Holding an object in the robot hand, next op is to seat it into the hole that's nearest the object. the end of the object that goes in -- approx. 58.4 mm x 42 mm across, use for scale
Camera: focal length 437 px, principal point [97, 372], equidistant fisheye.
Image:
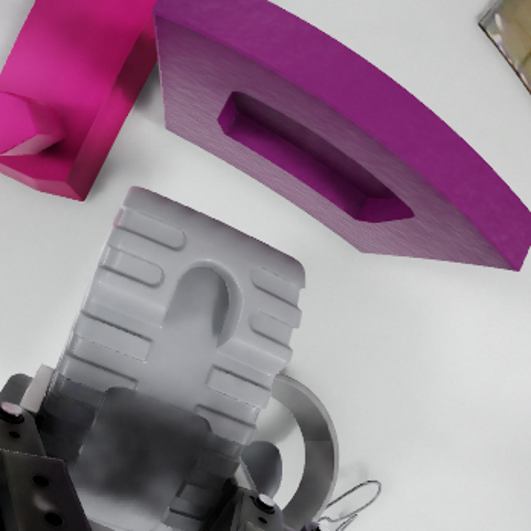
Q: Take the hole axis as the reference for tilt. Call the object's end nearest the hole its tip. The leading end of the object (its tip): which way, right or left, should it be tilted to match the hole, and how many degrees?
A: Right, 6.9°
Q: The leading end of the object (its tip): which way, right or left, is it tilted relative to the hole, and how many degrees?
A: Left, 6.9°
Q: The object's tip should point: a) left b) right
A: b
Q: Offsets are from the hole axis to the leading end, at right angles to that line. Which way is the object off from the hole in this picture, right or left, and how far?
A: Left, 16 mm
